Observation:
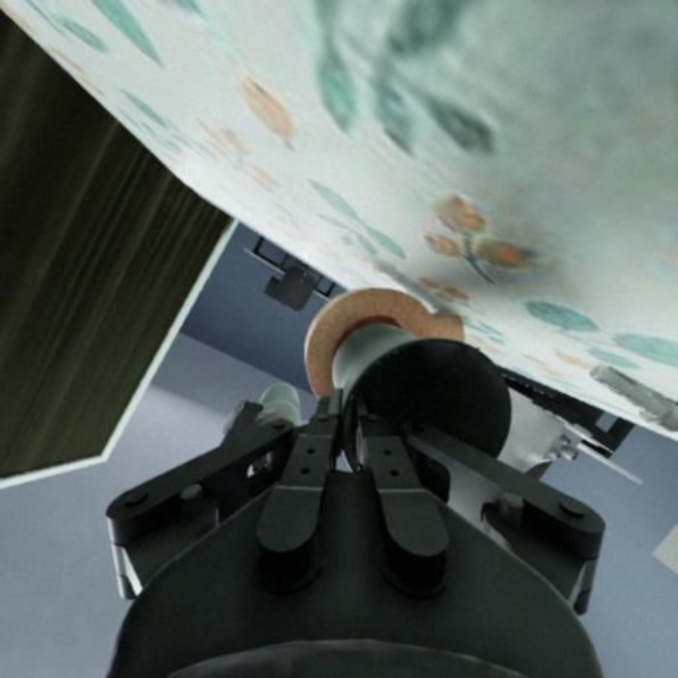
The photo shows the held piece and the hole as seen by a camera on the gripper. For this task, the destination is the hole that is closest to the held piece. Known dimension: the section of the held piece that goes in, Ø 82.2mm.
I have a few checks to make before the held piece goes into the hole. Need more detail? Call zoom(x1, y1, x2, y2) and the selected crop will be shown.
zoom(230, 230, 450, 450)
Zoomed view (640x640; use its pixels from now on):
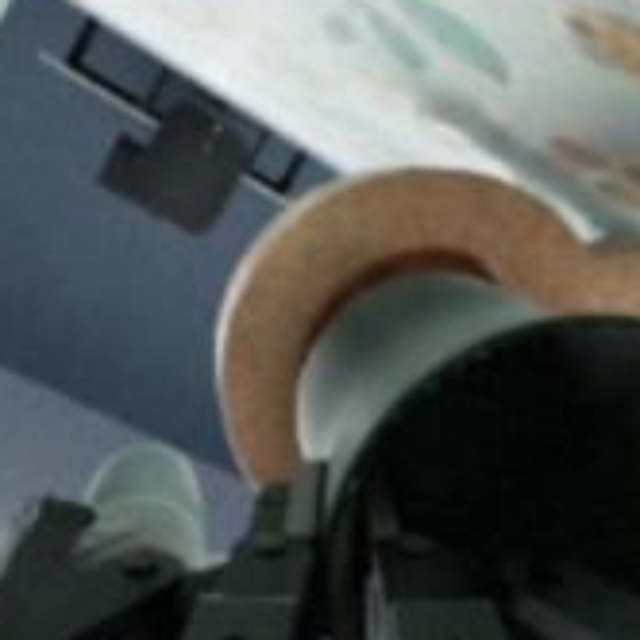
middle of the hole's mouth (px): (427, 377)
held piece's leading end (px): (429, 405)
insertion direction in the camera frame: [-0.17, -0.22, 0.96]
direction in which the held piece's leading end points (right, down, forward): [-0.11, -0.18, 0.98]
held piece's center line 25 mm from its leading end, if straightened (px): (459, 436)
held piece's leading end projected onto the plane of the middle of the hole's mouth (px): (415, 389)
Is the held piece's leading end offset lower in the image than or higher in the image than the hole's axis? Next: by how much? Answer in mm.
3.9 mm lower
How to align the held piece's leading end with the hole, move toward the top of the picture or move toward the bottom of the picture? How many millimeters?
3.9 mm up
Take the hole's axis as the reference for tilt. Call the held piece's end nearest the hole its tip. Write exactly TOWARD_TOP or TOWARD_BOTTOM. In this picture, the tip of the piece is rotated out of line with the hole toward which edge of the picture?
TOWARD_BOTTOM
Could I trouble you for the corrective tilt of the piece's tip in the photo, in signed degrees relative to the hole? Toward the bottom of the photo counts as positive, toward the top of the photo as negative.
-2°
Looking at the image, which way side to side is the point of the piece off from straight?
Right
